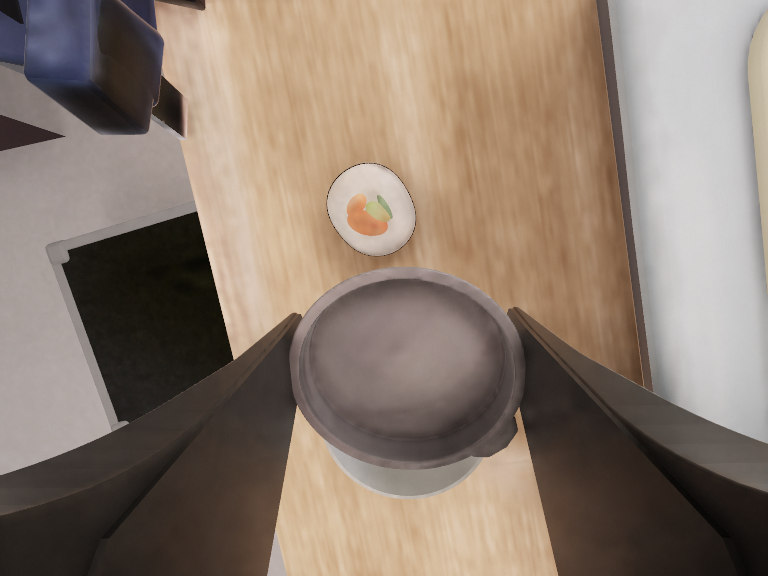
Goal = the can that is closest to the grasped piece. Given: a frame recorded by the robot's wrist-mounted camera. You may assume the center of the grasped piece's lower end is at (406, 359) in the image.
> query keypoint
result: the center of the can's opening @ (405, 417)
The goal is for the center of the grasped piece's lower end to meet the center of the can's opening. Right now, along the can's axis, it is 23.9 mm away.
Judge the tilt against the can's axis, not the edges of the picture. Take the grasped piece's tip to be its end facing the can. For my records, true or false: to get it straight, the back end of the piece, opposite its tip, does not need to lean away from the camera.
True
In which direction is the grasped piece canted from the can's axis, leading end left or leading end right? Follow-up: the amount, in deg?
0°
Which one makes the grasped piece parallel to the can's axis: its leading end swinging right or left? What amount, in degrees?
0°
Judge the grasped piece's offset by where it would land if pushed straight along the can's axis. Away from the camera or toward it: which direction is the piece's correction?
Away from the camera.
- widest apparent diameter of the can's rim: 167 px
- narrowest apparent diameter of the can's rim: 158 px
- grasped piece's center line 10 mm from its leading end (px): (405, 378)
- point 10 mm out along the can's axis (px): (405, 430)
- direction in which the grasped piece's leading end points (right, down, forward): [0.07, -0.39, 0.92]
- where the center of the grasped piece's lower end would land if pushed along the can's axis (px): (406, 340)
